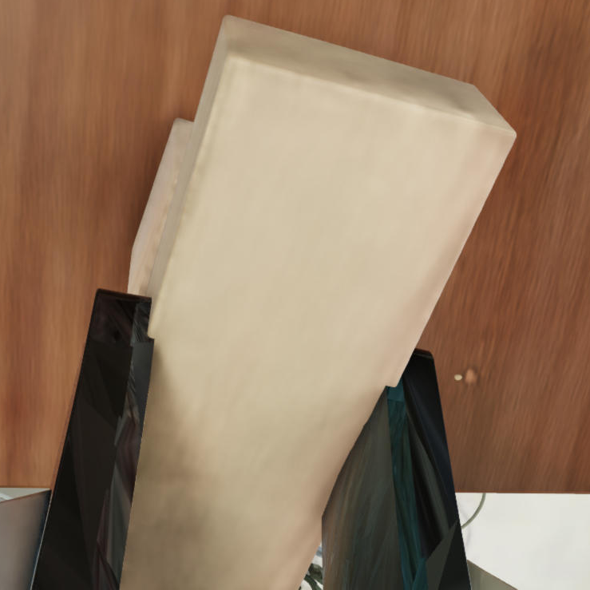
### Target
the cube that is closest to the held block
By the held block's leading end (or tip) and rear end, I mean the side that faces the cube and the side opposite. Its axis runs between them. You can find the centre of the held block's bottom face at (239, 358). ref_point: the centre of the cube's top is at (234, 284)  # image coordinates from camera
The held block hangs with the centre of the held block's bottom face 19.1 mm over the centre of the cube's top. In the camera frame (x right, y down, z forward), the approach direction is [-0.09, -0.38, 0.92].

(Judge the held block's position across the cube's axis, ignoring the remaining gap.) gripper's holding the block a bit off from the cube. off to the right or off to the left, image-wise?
to the left

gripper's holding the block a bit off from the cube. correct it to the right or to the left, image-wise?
to the right

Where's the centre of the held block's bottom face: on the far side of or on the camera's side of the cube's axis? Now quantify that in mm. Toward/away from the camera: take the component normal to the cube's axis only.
Far side, 0.3 mm

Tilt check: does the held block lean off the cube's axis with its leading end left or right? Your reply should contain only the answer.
Right

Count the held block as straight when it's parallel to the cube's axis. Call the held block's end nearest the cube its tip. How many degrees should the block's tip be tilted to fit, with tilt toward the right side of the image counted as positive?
-3°

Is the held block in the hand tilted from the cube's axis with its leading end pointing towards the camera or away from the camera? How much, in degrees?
Towards, 4°

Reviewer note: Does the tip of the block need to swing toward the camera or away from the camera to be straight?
The tip needs to swing 4° away from the camera.

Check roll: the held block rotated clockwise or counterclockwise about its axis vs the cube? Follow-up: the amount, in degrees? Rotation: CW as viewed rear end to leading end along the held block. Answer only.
Counterclockwise, 4°

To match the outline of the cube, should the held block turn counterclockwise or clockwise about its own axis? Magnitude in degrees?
Clockwise, 4°
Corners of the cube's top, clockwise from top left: (174, 176), (353, 228), (287, 379), (118, 338)
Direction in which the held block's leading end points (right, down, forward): [-0.05, -0.46, 0.89]
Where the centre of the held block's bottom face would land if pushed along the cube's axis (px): (230, 286)
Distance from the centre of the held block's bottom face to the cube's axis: 0.7 mm
